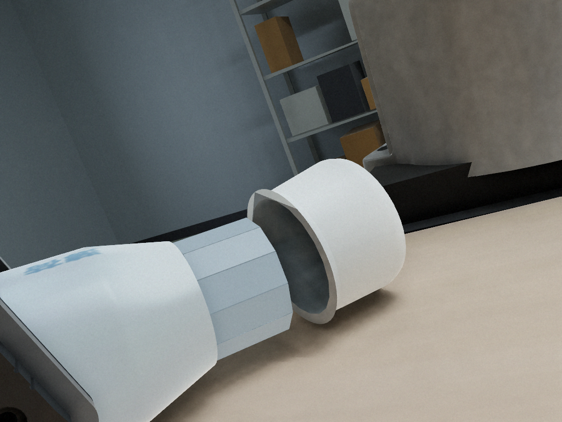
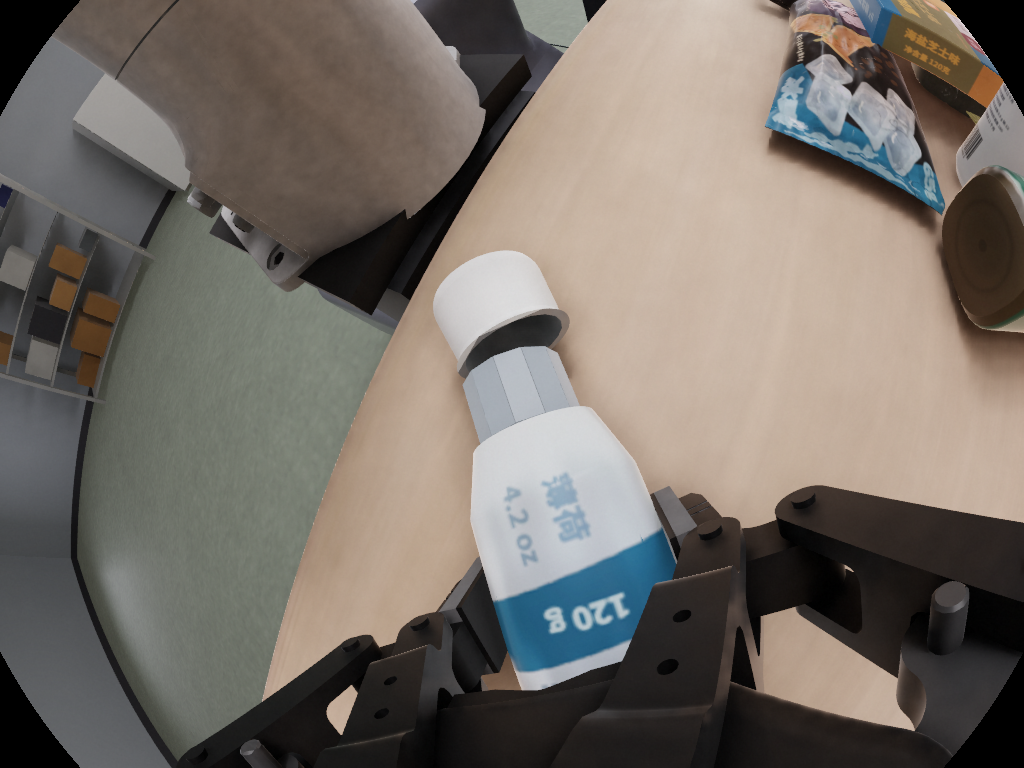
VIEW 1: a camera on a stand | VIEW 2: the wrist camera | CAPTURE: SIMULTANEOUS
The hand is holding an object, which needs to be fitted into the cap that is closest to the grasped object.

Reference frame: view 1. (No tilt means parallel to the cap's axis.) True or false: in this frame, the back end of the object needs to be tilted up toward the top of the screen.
False

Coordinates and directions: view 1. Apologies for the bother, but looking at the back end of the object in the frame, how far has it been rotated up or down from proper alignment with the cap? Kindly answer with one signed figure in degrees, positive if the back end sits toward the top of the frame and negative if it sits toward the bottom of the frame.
+7°

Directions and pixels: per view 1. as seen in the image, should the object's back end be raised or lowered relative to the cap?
it should be lowered.

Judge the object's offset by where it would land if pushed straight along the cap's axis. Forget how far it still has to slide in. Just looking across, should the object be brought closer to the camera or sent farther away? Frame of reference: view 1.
closer

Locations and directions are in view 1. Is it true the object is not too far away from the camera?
No

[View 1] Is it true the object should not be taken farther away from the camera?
Yes

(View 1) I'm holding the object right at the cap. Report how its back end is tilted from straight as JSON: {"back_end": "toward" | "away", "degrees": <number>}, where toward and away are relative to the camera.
{"back_end": "away", "degrees": 3}

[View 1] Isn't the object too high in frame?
No

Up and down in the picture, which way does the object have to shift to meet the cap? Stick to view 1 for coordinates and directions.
Up

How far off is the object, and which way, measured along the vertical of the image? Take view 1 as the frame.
0.8 mm toward the bottom
